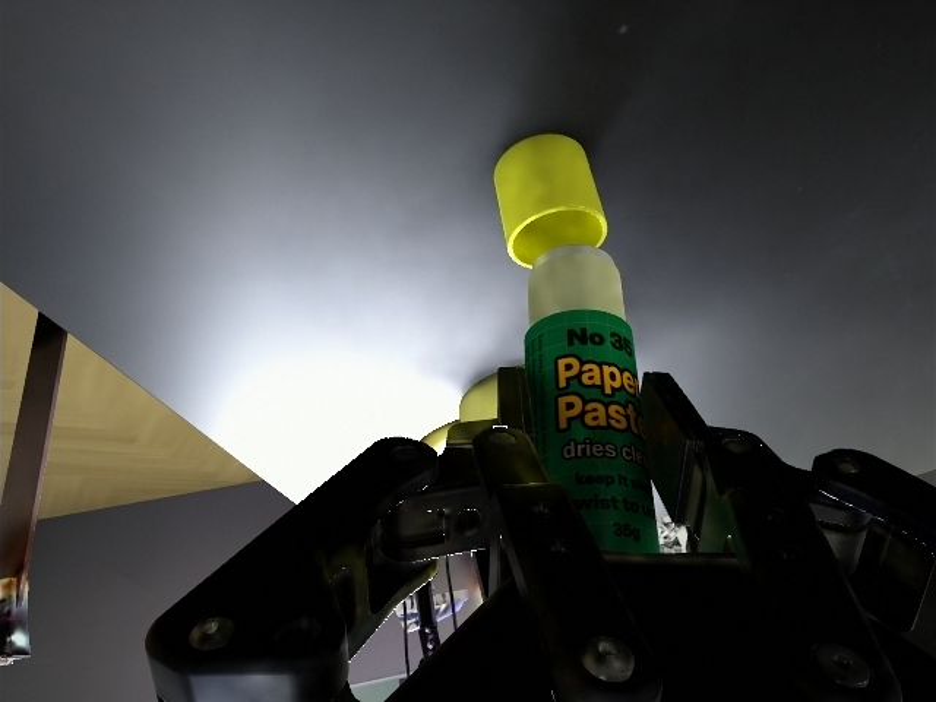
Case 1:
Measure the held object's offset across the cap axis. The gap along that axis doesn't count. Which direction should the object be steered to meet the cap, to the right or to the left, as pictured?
It should be steered to the left.

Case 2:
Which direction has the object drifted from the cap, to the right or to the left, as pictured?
It has drifted to the right.

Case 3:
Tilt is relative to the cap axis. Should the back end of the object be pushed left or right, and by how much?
Right, 8°

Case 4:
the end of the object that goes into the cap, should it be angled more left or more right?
left

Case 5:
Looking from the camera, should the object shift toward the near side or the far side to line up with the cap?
Near side

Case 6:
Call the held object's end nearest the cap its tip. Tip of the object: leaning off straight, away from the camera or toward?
Away

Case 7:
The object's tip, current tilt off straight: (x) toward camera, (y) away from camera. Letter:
y

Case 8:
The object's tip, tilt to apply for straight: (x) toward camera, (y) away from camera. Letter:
x
